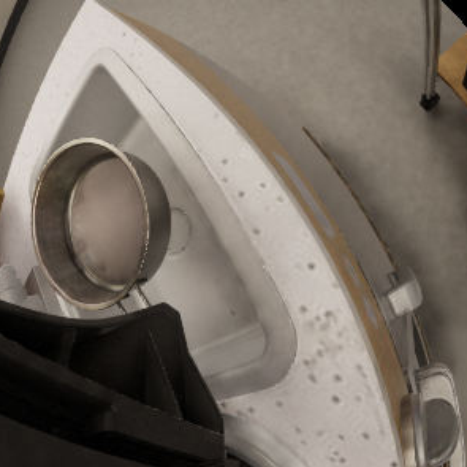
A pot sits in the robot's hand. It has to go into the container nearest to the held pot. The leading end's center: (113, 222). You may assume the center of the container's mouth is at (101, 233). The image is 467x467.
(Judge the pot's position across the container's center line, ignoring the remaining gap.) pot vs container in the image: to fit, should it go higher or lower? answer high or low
low
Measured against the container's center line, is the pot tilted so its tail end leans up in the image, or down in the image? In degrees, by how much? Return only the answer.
1.2 deg down
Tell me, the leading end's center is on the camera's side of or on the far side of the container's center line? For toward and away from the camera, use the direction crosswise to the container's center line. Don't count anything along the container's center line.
Camera's side
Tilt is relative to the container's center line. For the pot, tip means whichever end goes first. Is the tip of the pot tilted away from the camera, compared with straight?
Yes
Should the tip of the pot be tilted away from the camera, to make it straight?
No
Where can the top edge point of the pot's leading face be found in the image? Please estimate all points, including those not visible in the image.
(109, 155)
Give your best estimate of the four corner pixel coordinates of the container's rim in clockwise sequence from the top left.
(97, 57), (276, 357), (113, 406), (31, 188)
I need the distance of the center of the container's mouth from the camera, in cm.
21.4 cm
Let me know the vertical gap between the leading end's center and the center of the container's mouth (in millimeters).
9.3
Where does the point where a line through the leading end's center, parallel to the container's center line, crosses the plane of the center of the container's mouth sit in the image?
(124, 222)
